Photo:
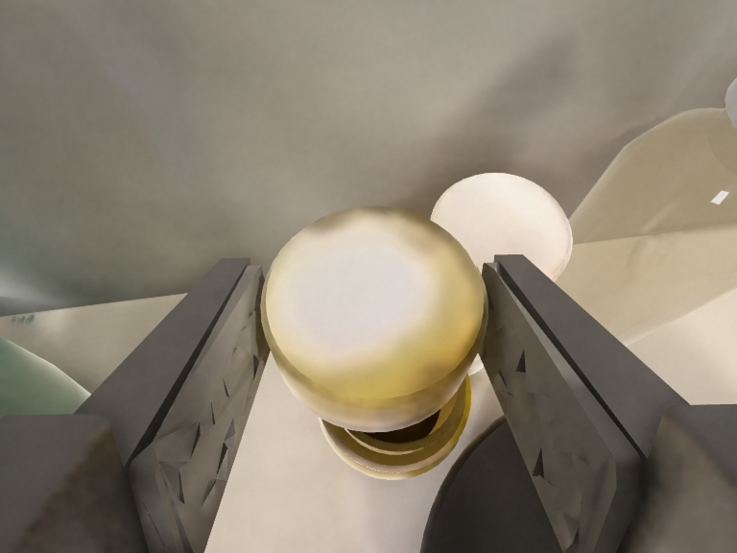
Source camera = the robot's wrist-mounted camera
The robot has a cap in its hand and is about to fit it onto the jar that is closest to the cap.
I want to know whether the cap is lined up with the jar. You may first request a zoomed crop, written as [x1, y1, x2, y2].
[250, 230, 560, 540]
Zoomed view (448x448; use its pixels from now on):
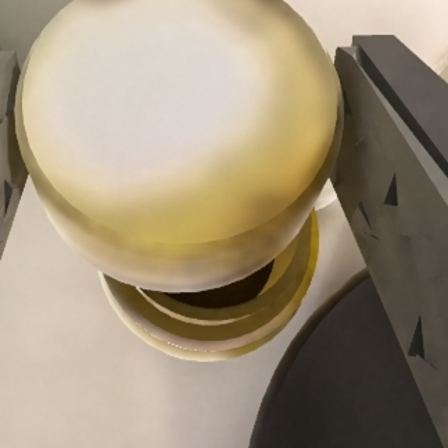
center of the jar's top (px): (210, 212)
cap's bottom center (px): (177, 148)
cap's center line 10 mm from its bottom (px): (178, 108)
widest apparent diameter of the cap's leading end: 283 px
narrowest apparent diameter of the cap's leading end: 263 px
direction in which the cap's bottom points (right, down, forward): [-0.01, 0.51, 0.86]
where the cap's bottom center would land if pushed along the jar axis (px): (177, 180)
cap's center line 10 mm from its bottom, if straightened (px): (177, 117)
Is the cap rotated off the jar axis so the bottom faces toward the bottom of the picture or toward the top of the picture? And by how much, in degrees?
down, 6°
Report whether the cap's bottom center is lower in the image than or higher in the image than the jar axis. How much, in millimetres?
higher, 4.2 mm
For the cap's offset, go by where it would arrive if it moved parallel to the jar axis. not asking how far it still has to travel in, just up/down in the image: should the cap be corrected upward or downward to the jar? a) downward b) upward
a
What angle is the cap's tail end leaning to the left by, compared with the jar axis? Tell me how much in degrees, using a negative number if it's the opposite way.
-1
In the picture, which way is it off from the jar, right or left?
left
